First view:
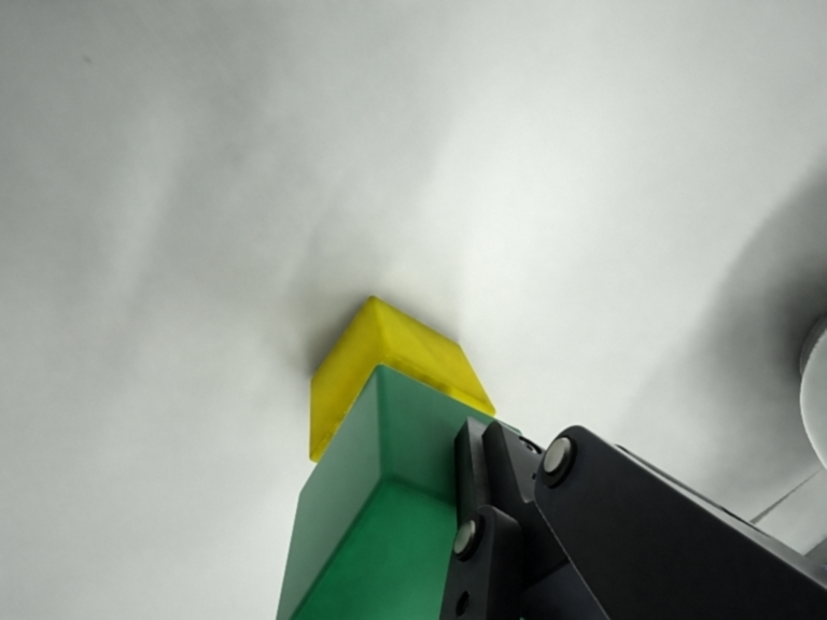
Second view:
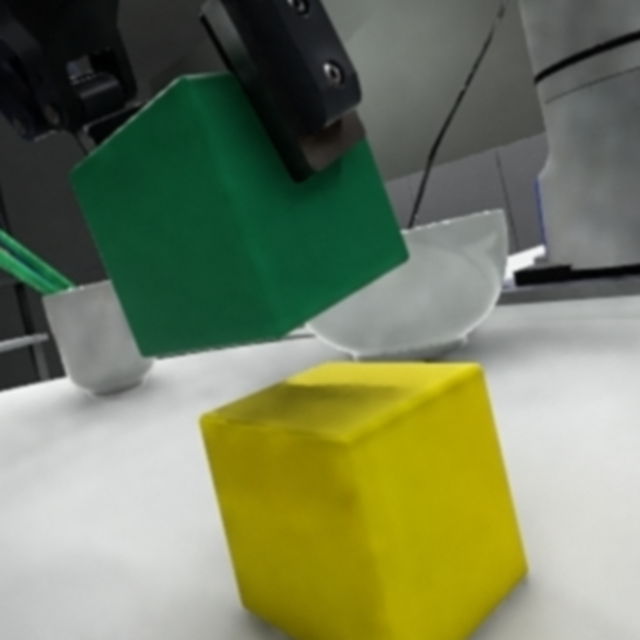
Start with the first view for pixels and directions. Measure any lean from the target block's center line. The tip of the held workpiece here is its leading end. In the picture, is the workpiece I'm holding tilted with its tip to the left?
No
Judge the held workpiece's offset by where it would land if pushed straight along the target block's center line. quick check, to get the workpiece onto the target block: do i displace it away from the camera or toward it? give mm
away from the camera, 10 mm
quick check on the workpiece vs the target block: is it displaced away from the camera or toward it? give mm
toward the camera, 10 mm
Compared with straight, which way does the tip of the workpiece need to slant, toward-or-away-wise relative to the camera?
Toward the camera
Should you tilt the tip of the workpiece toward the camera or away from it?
toward
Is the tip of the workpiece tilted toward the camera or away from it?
away
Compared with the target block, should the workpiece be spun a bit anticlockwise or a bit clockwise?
clockwise
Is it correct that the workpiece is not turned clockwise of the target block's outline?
Yes
